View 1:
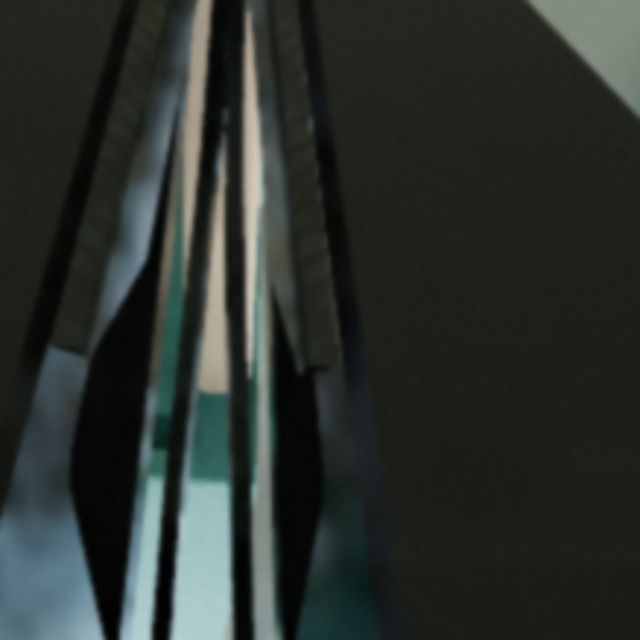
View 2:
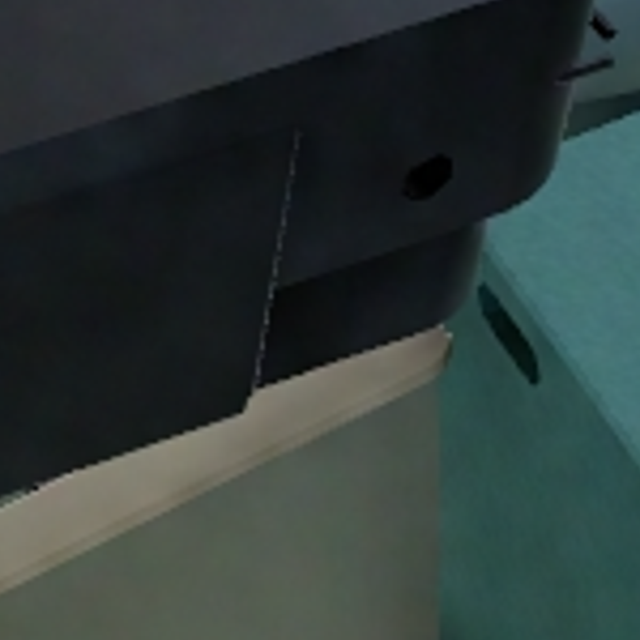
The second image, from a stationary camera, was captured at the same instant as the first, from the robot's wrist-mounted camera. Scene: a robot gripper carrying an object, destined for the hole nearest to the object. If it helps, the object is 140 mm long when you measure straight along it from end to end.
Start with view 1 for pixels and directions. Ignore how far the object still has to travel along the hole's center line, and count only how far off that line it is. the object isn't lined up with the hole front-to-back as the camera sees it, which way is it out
back, away from the camera
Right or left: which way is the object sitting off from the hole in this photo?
right
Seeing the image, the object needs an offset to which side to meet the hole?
The left
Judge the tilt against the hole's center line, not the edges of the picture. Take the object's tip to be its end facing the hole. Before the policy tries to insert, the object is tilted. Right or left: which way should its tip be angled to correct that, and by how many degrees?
Left, 4.1 degrees
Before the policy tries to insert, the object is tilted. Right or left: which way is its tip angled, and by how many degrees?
Right, 4.1 degrees
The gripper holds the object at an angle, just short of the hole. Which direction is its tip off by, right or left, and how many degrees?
Right, 4.1 degrees
